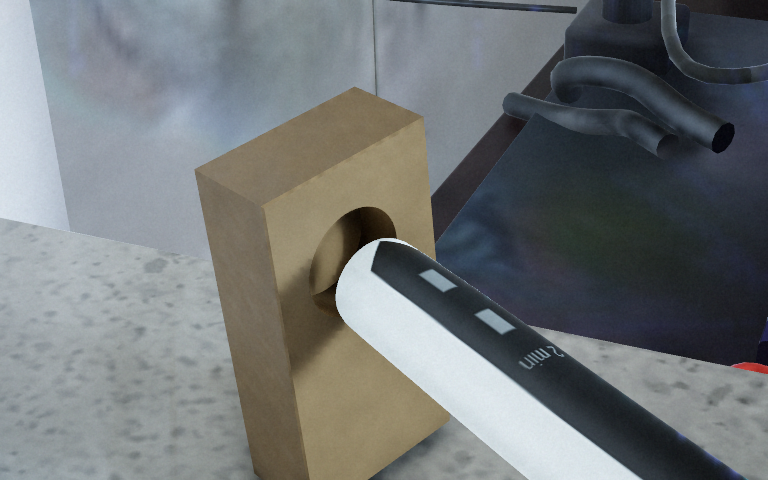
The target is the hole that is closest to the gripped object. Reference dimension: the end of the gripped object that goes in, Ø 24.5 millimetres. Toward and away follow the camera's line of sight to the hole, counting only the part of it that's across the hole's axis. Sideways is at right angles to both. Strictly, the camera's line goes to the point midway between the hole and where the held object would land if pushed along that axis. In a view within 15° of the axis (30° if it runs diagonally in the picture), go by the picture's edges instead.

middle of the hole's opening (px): x=354, y=262
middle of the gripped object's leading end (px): x=371, y=279
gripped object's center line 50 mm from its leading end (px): x=521, y=388
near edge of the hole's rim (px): x=319, y=242
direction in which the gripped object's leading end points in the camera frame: [-0.64, -0.44, 0.63]
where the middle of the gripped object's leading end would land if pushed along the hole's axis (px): x=351, y=268
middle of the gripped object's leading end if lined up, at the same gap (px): x=373, y=273

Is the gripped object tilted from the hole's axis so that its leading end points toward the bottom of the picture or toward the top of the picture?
up

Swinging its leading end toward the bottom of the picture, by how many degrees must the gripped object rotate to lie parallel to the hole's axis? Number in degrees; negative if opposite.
5
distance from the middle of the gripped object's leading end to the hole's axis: 1.6 mm
